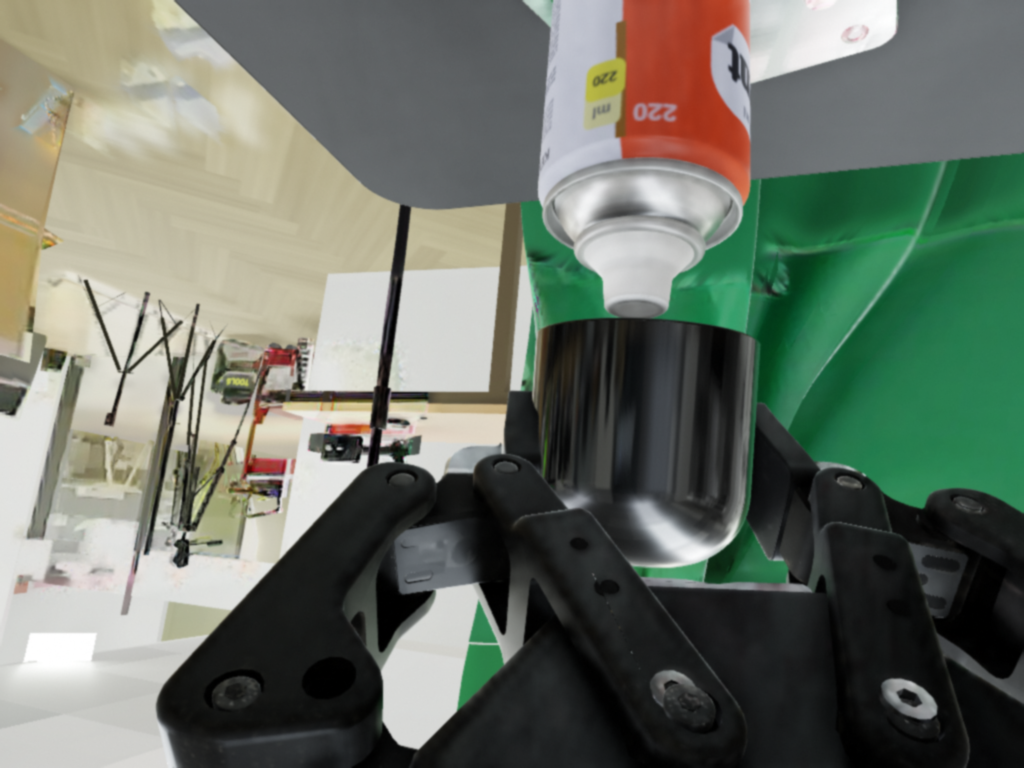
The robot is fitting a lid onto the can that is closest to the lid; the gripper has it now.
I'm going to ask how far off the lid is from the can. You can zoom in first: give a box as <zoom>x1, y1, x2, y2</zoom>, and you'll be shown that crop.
<zoom>480, 240, 810, 570</zoom>
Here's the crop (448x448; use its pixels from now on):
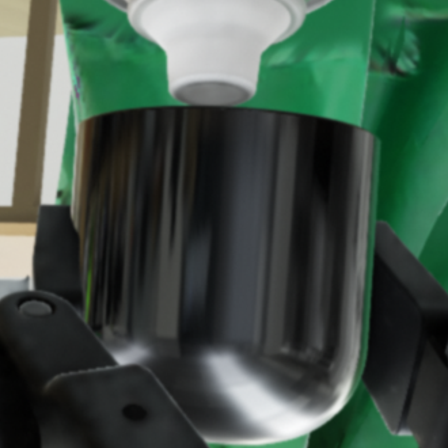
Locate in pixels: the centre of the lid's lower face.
(223, 138)
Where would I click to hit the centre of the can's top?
(211, 95)
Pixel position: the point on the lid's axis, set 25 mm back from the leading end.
(214, 276)
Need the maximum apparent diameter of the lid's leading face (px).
304
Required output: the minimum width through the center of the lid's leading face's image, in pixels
57
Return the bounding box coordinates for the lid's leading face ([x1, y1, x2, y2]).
[76, 105, 380, 163]
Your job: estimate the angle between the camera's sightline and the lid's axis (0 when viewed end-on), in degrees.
79
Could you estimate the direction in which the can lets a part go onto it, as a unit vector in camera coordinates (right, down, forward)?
[0.08, -0.97, 0.23]
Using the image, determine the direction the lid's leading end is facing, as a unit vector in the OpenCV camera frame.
[0.09, -0.99, 0.11]
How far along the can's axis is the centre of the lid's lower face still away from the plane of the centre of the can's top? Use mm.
7.5 mm
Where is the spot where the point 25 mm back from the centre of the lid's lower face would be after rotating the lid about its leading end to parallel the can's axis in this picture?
(218, 275)
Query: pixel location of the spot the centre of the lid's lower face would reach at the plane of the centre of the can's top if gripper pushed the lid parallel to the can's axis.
(224, 99)
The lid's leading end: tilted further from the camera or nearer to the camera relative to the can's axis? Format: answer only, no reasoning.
nearer
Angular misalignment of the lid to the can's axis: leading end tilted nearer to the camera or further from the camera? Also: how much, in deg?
6° nearer
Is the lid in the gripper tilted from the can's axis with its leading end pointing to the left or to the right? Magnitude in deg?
1° right
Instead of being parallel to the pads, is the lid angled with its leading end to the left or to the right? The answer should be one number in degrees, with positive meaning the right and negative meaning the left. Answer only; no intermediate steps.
2
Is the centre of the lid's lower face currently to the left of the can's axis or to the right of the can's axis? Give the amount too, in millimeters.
2.4 mm right
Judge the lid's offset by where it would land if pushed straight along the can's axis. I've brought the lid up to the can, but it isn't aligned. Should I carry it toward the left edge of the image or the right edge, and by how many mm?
The left edge, 2.4 mm
